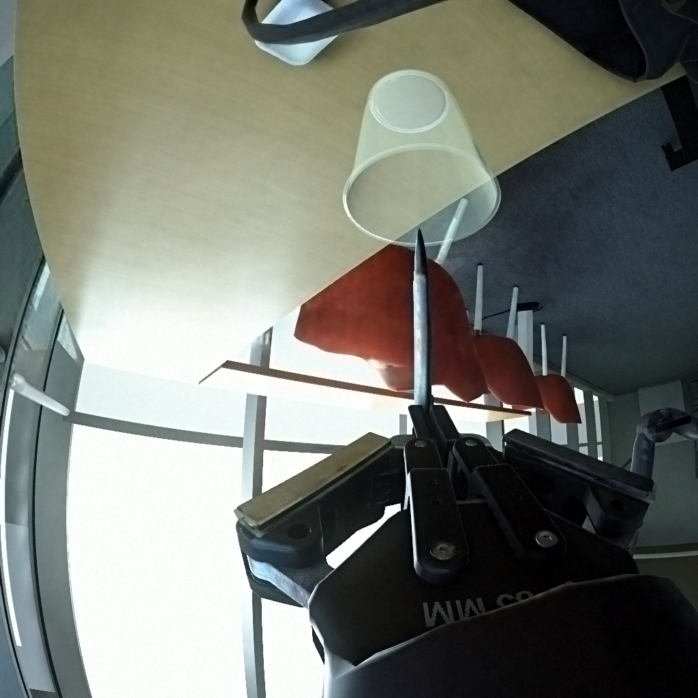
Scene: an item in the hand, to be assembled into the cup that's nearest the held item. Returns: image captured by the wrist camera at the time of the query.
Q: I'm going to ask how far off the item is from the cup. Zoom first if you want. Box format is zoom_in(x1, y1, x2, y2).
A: zoom_in(280, 20, 580, 320)
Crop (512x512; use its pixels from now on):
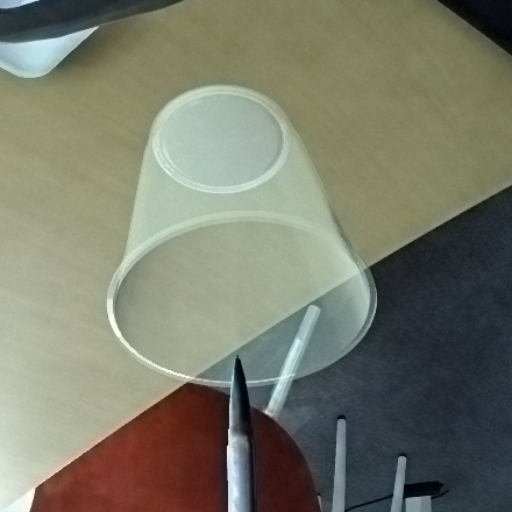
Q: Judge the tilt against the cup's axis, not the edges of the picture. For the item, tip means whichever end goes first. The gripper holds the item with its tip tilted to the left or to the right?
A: The tip is tilted to the right.
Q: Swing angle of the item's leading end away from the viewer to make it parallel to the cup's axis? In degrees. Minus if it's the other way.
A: 12
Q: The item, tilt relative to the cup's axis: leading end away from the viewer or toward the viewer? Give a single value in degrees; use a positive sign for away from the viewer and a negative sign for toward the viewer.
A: -12
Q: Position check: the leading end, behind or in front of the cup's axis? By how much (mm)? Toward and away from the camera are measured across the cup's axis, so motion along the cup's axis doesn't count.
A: in front, 6.3 mm
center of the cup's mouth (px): (243, 314)
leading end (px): (237, 355)
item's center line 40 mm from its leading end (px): (241, 474)
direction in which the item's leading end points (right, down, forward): [0.02, -0.99, 0.10]
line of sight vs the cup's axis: 49°
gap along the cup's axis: 22.9 mm
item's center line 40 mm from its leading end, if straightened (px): (246, 464)
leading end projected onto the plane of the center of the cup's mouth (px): (231, 303)
